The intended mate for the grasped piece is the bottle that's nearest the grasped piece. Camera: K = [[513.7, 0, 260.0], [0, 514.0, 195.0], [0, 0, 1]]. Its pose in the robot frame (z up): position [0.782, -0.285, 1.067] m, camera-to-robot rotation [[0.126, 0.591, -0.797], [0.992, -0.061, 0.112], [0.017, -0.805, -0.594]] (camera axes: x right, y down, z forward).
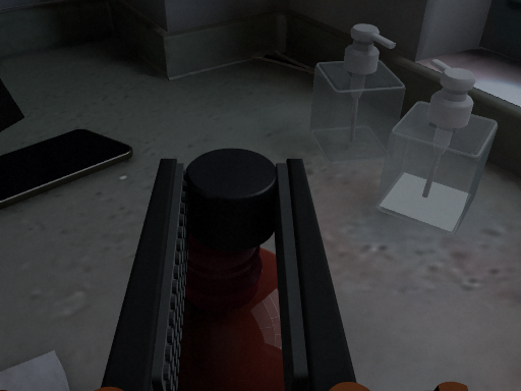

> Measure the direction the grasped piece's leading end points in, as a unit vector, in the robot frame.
[0.01, -0.02, -1.00]
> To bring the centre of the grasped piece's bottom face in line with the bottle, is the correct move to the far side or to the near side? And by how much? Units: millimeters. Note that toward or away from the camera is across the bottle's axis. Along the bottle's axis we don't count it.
near side, 1.8 mm
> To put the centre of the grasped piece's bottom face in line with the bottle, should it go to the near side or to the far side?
near side
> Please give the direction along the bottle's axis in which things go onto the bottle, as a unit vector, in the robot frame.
[0.00, 0.00, -1.00]
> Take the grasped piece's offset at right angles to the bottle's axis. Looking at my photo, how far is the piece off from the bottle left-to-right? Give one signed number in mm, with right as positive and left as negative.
+4.0 mm
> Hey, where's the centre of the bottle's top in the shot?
(219, 233)
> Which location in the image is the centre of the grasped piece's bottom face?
(232, 222)
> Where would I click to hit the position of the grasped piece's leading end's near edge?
(233, 252)
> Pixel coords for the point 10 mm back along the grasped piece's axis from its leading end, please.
(232, 195)
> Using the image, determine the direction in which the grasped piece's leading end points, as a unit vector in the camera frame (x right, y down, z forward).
[-0.03, 0.81, 0.59]
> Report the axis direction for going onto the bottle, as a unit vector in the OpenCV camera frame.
[-0.02, 0.80, 0.59]
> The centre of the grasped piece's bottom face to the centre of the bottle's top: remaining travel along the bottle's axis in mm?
2.4 mm
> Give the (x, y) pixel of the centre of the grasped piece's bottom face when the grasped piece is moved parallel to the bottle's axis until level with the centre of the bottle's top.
(232, 229)
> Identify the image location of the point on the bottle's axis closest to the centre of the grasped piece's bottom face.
(219, 227)
